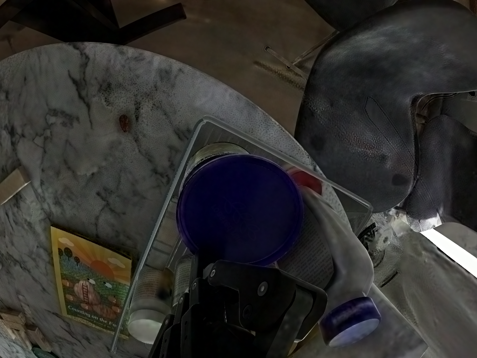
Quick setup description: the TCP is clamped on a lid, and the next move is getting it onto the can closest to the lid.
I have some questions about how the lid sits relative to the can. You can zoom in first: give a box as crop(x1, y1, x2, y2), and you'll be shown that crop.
crop(120, 60, 350, 290)
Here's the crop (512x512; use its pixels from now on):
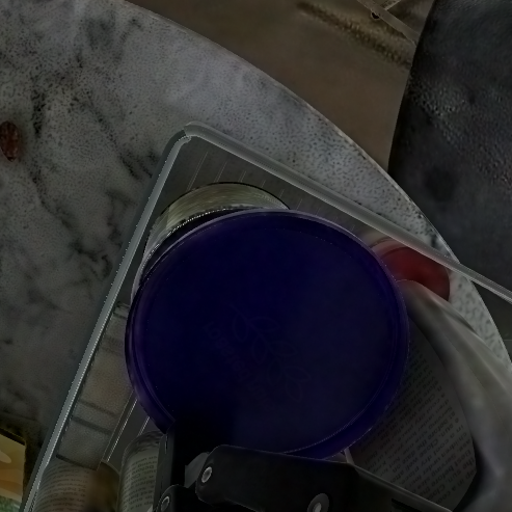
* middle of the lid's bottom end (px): (267, 345)
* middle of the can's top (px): (238, 311)
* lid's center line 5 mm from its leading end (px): (268, 351)
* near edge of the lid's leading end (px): (230, 213)
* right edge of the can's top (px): (342, 281)
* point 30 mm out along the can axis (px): (246, 343)
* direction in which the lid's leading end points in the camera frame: [-0.07, -0.26, 0.96]
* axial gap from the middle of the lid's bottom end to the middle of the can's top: 47.9 mm
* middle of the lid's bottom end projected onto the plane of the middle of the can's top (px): (249, 293)
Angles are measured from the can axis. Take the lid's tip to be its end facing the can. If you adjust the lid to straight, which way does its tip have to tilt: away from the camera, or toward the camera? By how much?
Toward the camera, 3 degrees
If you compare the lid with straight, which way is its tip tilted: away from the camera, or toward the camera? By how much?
Away from the camera, 3 degrees
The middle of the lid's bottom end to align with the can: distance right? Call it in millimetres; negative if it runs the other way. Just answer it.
-6.3
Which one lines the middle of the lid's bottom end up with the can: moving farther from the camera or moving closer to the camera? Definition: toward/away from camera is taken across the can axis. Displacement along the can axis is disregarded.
farther
